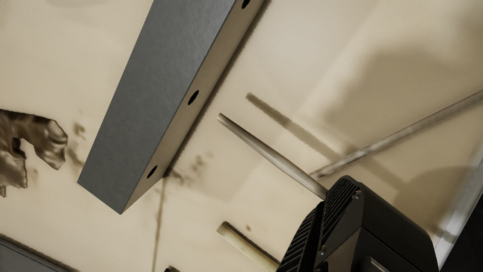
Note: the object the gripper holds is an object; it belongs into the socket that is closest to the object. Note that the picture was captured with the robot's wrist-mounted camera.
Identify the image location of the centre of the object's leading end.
(218, 116)
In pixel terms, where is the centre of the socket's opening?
(193, 97)
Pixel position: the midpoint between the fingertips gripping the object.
(347, 209)
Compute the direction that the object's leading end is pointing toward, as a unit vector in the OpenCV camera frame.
[-0.81, -0.59, 0.06]
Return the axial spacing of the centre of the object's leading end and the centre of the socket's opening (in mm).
15.1
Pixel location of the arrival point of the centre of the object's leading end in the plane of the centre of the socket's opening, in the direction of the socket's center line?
(192, 97)
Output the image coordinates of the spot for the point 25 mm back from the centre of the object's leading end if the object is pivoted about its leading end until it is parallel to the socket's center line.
(261, 147)
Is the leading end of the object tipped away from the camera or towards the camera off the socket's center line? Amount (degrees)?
0°
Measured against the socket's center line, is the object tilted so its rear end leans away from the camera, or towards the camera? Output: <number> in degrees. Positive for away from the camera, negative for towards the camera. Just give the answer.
0
